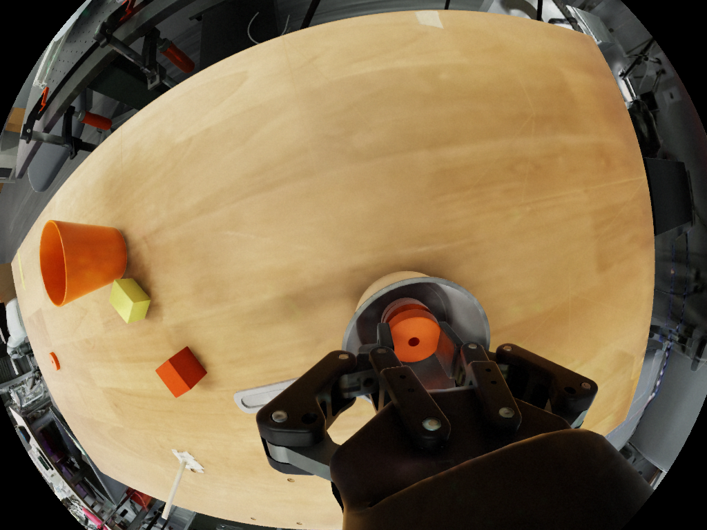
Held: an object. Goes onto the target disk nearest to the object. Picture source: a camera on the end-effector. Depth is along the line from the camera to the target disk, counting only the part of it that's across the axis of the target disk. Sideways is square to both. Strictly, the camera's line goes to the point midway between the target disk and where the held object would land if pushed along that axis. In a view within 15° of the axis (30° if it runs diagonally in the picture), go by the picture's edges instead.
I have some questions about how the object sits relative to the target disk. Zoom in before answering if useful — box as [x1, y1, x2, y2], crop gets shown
[350, 280, 450, 380]
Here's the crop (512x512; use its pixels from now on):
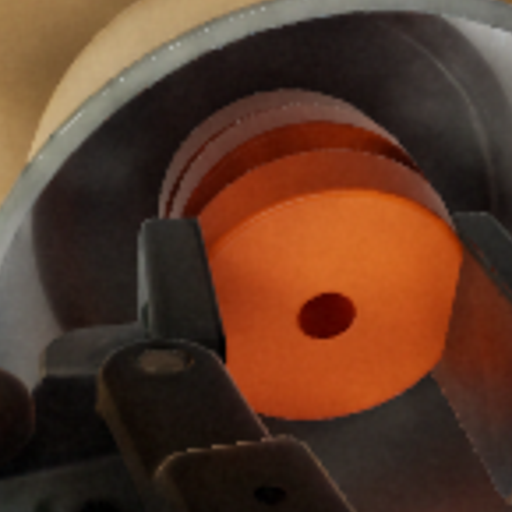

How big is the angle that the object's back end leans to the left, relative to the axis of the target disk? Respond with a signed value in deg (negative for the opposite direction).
6

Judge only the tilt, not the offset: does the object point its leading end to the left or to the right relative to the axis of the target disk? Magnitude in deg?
6 degrees right

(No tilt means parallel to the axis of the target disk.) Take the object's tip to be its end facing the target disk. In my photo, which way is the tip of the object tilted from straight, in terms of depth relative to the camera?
Toward the camera

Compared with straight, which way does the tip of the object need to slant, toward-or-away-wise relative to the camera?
Away from the camera

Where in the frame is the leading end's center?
[316, 267]

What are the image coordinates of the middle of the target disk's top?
[310, 254]

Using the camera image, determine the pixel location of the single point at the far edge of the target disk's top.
[361, 363]

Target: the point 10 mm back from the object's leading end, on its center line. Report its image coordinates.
[329, 314]

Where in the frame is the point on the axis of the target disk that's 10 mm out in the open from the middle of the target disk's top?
[324, 284]

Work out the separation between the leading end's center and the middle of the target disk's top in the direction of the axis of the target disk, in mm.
4.7

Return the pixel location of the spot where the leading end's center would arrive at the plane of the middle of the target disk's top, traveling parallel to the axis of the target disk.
[310, 253]

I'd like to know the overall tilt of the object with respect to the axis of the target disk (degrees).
14
